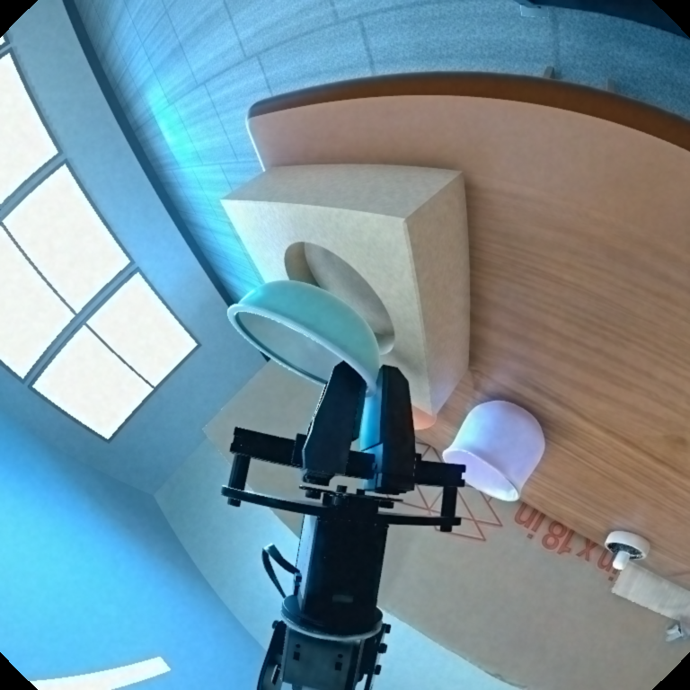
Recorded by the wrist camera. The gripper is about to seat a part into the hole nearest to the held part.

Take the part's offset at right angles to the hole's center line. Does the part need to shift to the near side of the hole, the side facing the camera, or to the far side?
far
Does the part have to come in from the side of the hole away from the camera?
No
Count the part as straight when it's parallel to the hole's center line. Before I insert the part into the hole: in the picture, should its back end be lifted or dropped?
Lifted
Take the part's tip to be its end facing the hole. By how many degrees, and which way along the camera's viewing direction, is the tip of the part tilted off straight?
1.5° away from the camera
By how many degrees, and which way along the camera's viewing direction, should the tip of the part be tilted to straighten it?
1.5° toward the camera
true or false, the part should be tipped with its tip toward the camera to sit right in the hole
true
